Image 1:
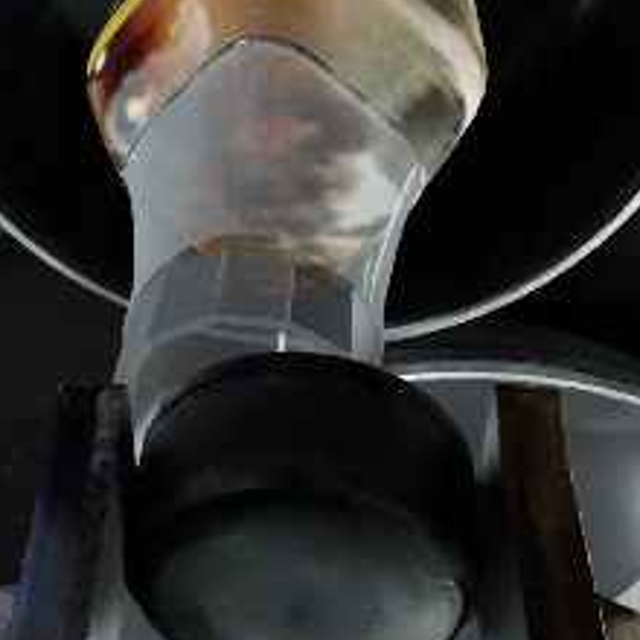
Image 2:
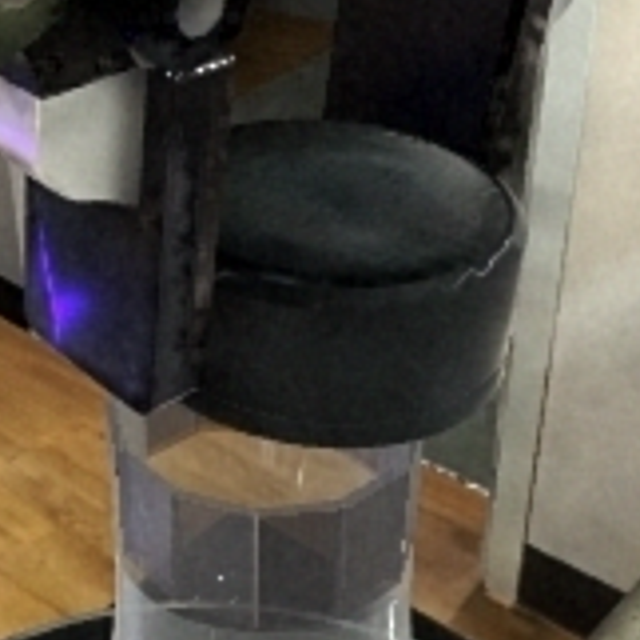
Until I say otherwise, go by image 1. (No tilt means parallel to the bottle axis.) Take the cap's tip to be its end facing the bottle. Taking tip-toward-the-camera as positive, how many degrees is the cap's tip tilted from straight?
3.8 degrees

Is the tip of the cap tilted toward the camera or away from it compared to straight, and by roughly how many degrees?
Toward the camera, 3.8°

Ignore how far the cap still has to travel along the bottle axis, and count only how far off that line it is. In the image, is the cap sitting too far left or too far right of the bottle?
Right

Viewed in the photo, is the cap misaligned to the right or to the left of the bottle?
Right

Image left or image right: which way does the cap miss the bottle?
Image right
